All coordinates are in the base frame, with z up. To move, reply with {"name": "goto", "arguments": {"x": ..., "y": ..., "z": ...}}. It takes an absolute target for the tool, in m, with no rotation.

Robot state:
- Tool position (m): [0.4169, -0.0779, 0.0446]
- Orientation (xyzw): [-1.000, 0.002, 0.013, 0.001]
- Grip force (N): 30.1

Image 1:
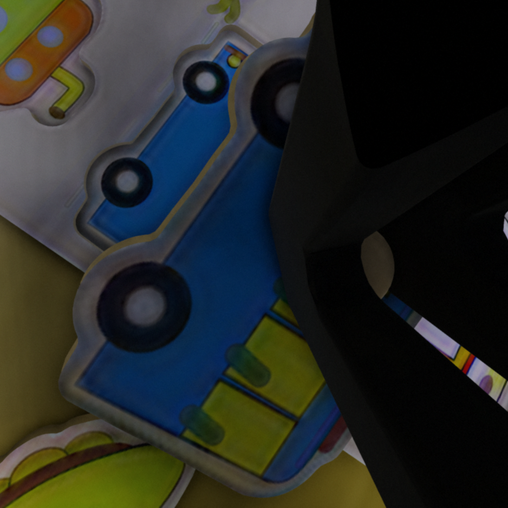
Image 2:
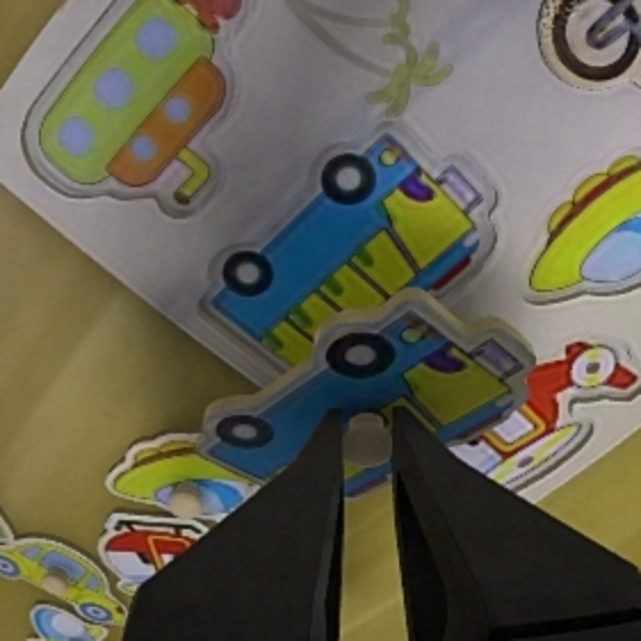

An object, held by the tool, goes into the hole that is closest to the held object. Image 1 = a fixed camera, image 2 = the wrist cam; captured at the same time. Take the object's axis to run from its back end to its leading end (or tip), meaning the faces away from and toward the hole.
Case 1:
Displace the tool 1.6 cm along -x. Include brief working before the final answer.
Now at [0.4169, -0.0779, 0.0446]
Move by [-0.0160, 0.0000, 0.0000]
x: 0.4169 - 0.0160 = 0.4009
y: -0.0779 + 0.0000 = -0.0779
z: 0.0446 + 0.0000 = 0.0446
Answer: {"name": "goto", "arguments": {"x": 0.4009, "y": -0.0779, "z": 0.0446}}

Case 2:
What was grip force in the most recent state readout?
30.1 N
